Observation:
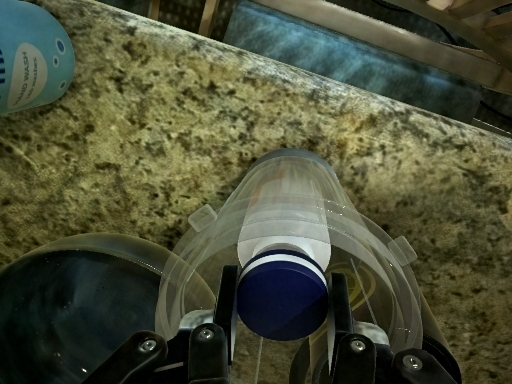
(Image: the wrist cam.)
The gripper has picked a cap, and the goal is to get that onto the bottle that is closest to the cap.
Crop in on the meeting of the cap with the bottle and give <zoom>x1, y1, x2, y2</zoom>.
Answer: <zoom>210, 170, 360, 320</zoom>
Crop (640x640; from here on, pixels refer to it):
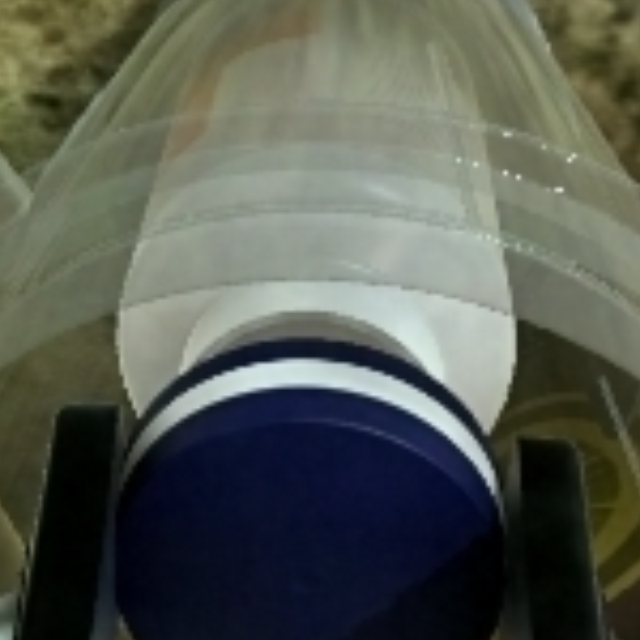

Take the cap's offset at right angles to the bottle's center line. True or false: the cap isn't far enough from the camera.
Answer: True

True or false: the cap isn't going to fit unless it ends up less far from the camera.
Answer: False

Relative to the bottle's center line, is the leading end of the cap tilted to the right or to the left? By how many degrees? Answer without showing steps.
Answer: left, 0.6°

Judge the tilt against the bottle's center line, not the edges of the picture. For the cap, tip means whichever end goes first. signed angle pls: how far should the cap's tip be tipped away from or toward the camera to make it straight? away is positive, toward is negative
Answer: +4.6°

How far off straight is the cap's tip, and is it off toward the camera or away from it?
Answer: 4.6°, toward the camera

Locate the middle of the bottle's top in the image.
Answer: (308, 434)

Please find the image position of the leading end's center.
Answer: (309, 497)

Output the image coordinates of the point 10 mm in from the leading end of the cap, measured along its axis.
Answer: (306, 560)

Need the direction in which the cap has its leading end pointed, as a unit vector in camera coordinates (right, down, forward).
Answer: [0.09, -0.42, 0.90]

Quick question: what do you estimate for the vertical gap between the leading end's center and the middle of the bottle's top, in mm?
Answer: 16.1 mm

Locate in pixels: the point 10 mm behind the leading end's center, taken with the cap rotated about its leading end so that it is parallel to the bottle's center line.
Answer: (306, 553)

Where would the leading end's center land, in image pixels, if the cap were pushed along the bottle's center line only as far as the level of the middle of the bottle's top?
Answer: (313, 417)
